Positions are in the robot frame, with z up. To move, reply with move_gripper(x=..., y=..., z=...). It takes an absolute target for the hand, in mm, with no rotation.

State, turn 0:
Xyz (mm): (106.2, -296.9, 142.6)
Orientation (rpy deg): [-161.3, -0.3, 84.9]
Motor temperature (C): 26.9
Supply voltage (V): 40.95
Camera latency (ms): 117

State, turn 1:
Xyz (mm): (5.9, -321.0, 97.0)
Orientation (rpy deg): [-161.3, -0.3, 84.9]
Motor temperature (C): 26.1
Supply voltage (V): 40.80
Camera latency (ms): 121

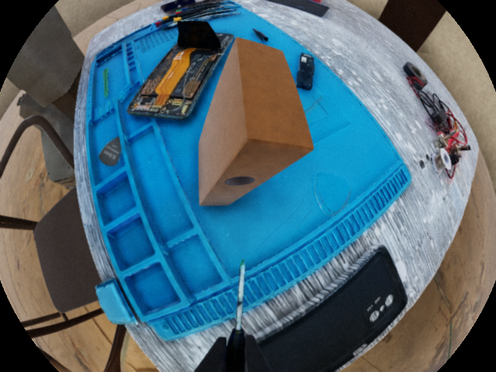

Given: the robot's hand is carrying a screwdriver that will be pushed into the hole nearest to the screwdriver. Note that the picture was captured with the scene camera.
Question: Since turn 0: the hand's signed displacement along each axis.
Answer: (-100.3, -24.1, -45.6)
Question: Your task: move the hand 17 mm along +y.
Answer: move_gripper(x=5.9, y=-304.0, z=97.0)
